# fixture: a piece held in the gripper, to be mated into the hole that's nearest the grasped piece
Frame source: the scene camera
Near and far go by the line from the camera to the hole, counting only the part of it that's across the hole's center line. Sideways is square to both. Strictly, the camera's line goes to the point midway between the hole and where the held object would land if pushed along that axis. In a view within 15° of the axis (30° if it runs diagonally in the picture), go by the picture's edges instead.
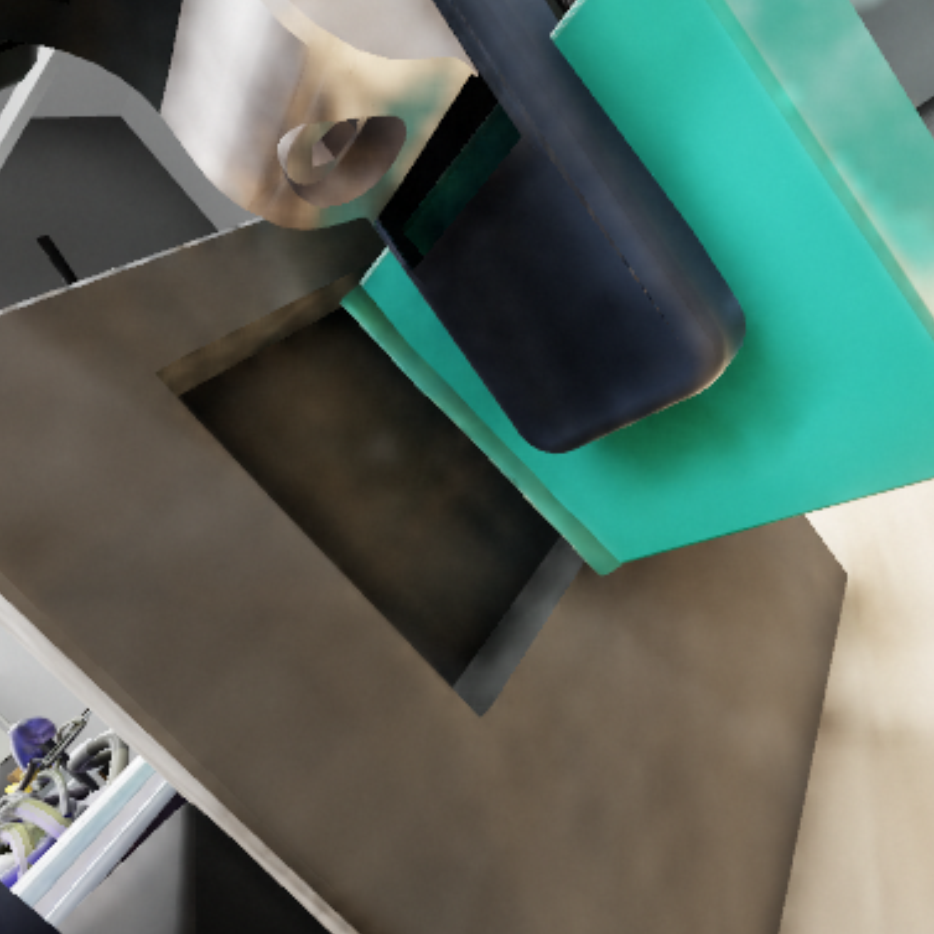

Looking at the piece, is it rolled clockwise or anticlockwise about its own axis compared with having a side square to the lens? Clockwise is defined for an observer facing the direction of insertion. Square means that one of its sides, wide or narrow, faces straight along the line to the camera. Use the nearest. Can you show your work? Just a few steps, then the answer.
Across its leading end, its midline runs from [443, 232] to [647, 465]
Square to the camera, that would run from [460, 222] to [637, 481]
So it's rolled about 11° anticlockwise
Answer: Anticlockwise

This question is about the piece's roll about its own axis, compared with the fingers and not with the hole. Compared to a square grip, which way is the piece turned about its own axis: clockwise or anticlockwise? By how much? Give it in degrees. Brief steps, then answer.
Across its leading end, its midline runs from [443, 232] to [647, 465]
Square in the fingers, that would run from [457, 224] to [638, 479]
So it's rolled about 9° anticlockwise
Answer: Anticlockwise, 9 deg

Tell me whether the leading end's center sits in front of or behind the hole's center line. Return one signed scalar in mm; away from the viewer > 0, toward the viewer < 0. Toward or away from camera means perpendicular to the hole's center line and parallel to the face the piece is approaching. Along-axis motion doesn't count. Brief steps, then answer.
Leading end at [551, 355], hole at [465, 431]
Gap along the axis ≈ 1.7 mm
Pushed straight in, it lands at [543, 361]
Its miss has a component of 103.6 px away from the viewer
Scale that way ≈ 5.24 px/mm
Offset = 103.6 / 5.24 = 19.8 mm
Answer: 19.8

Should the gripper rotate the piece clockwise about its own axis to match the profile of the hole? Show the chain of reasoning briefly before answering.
Across its leading end, its midline runs from [443, 232] to [647, 465]
Matched to the hole, that would run from [451, 226] to [642, 474]
So it's rolled about 6° anticlockwise
Answer: Yes

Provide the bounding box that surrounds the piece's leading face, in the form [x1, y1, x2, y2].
[334, 176, 687, 579]

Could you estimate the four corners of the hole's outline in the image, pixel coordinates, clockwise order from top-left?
[153, 371], [456, 220], [645, 466], [479, 725]

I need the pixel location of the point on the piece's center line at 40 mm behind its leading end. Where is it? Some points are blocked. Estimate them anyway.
[820, 166]

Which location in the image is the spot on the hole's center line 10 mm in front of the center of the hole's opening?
[514, 398]
